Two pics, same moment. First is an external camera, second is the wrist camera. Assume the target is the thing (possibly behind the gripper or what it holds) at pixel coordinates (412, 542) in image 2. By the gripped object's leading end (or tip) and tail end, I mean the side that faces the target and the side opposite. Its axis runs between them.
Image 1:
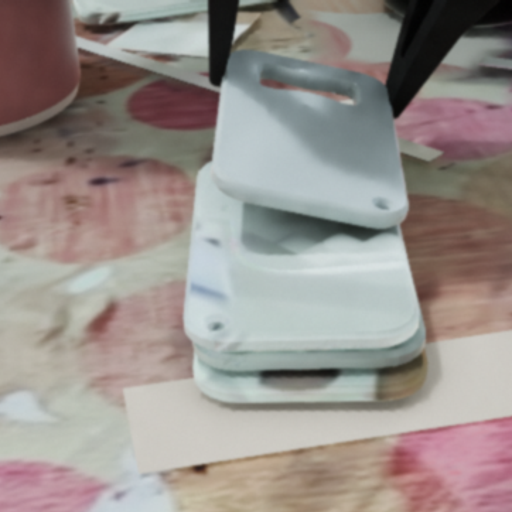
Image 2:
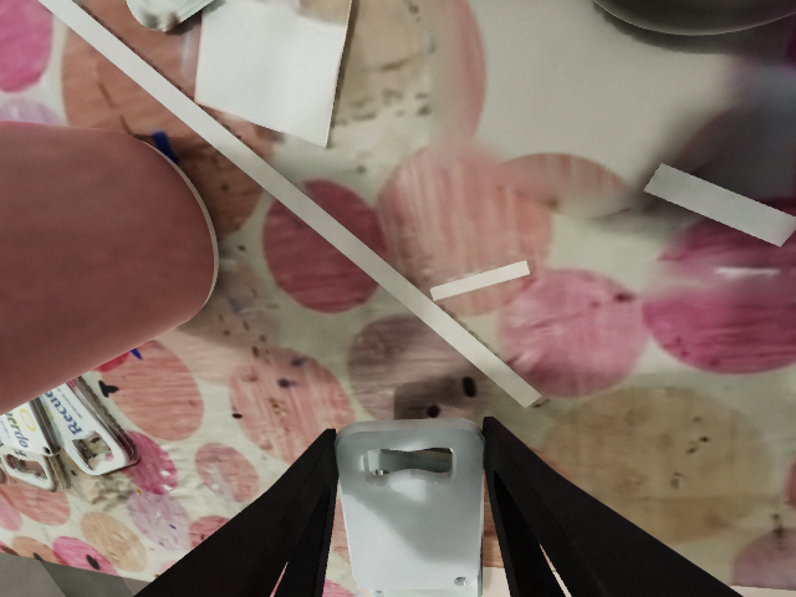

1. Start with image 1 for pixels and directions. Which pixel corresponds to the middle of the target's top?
(294, 231)

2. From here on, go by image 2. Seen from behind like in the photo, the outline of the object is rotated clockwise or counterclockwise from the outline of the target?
clockwise

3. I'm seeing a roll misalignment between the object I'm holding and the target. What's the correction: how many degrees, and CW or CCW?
2° CCW

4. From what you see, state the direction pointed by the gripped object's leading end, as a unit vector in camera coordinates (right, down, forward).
[0.01, -0.37, 0.93]

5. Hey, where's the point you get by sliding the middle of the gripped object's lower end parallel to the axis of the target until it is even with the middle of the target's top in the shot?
(417, 484)

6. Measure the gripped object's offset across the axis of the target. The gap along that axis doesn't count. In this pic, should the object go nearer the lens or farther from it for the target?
Farther

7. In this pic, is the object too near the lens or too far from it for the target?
Too near

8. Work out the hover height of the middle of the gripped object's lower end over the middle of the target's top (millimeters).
9

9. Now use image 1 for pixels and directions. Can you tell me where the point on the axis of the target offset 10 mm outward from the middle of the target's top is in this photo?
(295, 192)

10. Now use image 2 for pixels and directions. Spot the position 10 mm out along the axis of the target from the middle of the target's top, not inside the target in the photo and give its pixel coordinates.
(406, 568)

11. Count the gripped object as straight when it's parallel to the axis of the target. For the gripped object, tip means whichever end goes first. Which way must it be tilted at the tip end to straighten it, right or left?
right

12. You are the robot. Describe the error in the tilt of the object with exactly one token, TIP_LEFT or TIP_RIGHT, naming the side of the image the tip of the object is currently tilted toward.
TIP_LEFT

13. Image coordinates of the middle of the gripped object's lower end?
(412, 506)

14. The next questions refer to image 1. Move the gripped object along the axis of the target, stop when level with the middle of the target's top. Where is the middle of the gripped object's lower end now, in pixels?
(305, 171)

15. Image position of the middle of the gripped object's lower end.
(305, 138)

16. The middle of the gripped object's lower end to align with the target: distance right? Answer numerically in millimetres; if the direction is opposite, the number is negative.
-2
